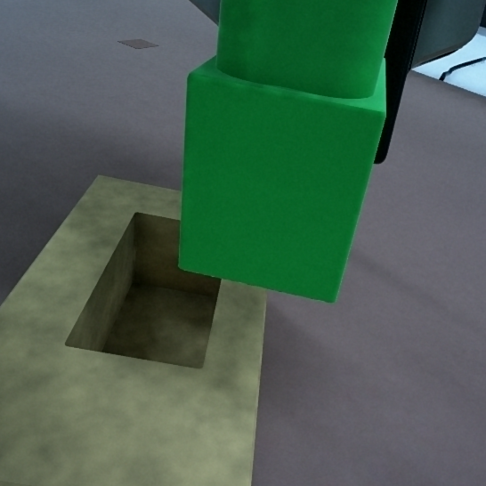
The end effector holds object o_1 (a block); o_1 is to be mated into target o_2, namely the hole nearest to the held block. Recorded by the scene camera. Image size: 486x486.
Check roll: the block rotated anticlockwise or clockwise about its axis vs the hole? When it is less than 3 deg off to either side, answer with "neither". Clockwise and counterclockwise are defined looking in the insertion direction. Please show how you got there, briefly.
Across its leading end, its midline runs from [219, 202] to [345, 229]
Matched to the hole, that would run from [217, 206] to [345, 225]
So it's rolled about 8° clockwise
=> clockwise

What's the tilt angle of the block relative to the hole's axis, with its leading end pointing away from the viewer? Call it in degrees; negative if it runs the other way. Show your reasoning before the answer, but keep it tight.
Leading end at [282, 215]
30 mm back along its center line: [303, 89]
If it were straight, that would be at [311, 91]
The difference has a component of 1.3 px away from the viewer
At about 1.45 px/mm, that's 1.3 / 1.45 = 0.9 mm
Its upper end leans asin(0.9 / 30) = 2° that way, so its leading end points toward the viewer
=> -2

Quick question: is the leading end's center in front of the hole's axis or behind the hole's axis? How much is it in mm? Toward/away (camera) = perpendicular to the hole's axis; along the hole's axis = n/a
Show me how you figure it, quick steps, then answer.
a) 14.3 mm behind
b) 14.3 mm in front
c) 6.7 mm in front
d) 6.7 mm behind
Leading end at [282, 215], hole at [163, 277]
Gap along the axis ≈ 29.5 mm
Pushed straight in, it lands at [260, 307]
Its miss has a component of 14.9 px toward the viewer
Scale that way ≈ 2.23 px/mm
Offset = 14.9 / 2.23 = 6.7 mm
=> c

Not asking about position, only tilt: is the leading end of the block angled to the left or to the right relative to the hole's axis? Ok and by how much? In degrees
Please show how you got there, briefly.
Leading end at [282, 215]
30 mm back along its center line: [303, 89]
If it were straight, that would be at [311, 91]
The difference has a component of 7.6 px to the left
At about 4.76 px/mm, that's 7.6 / 4.76 = 1.6 mm
Its upper end leans asin(1.6 / 30) = 3° that way, so its leading end points to the right
=> right, 3 deg

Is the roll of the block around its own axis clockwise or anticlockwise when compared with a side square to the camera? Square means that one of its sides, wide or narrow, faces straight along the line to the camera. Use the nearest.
clockwise

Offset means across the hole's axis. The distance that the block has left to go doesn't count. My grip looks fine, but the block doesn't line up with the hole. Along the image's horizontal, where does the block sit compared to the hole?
To the right of it.

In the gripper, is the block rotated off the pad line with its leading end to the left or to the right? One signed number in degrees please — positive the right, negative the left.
0
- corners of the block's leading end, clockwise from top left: [247, 158], [352, 179], [335, 305], [176, 269]
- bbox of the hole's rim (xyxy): [63, 211, 231, 369]
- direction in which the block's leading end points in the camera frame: [-0.14, 0.81, 0.57]
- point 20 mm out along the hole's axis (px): [168, 216]
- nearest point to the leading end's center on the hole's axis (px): [171, 183]
